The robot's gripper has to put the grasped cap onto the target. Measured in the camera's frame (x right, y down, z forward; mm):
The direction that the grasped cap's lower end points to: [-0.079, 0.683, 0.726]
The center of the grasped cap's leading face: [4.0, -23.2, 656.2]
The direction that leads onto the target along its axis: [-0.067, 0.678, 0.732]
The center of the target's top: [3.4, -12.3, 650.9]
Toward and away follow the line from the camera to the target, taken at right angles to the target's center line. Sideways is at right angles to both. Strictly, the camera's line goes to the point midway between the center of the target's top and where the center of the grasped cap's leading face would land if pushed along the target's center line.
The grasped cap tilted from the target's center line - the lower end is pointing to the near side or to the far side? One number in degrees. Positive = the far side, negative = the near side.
-1
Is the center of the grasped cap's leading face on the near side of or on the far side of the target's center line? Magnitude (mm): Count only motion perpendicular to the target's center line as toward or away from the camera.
11.6 mm to the far side
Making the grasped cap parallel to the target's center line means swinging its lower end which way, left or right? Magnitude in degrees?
1 degree right
